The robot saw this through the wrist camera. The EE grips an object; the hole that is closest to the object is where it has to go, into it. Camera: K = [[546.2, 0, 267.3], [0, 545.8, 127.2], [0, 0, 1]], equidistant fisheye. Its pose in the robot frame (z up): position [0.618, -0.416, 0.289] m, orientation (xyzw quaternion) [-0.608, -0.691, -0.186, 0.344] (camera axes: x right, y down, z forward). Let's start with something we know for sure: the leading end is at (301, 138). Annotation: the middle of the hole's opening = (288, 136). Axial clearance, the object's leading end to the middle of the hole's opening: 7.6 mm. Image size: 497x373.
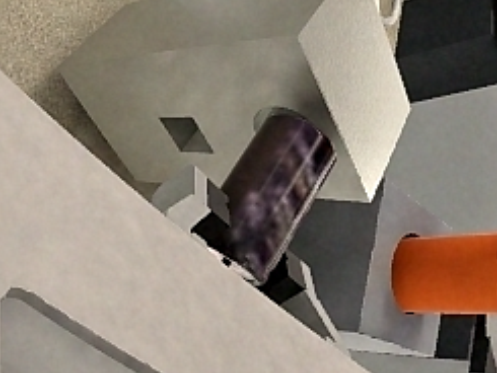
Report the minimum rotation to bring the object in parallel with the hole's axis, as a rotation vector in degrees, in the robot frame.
[-6, -8, -6]
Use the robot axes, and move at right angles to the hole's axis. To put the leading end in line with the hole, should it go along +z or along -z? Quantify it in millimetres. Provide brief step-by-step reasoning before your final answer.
Move right ≈ -4.2 mm, along [0.50, 0.67, 0.55]
Move to the far side ≈ 13.1 mm, along [0.33, 0.44, -0.84]
z: -4.2 × 0.55 + 13.1 × -0.84 = -13.3 mm
Answer: -z, 13.3 mm
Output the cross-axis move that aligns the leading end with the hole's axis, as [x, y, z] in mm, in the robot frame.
[2.2, 3.0, -13.3]
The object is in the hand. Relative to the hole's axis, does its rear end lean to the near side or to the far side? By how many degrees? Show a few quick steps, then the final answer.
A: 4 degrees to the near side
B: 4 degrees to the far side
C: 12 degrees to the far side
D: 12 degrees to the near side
Leading end at (301, 138)
30 mm back along its center line: (256, 211)
If it were straight, that would be at (261, 205)
The difference has a component of 9.9 px to the far side
At about 1.58 px/mm, that's 9.9 / 1.58 = 6.3 mm
Its rear end leans asin(6.3 / 30) = 12° that way, so its leading end points to the near side
Answer: C
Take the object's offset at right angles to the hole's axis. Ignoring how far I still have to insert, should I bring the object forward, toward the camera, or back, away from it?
I should bring it back.
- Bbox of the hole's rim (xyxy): [253, 106, 325, 165]
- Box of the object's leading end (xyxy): [266, 111, 338, 163]
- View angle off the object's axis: 64 degrees
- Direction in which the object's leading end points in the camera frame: [0.50, -0.76, 0.42]
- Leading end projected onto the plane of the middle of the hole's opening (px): (310, 123)
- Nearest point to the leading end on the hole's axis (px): (279, 151)
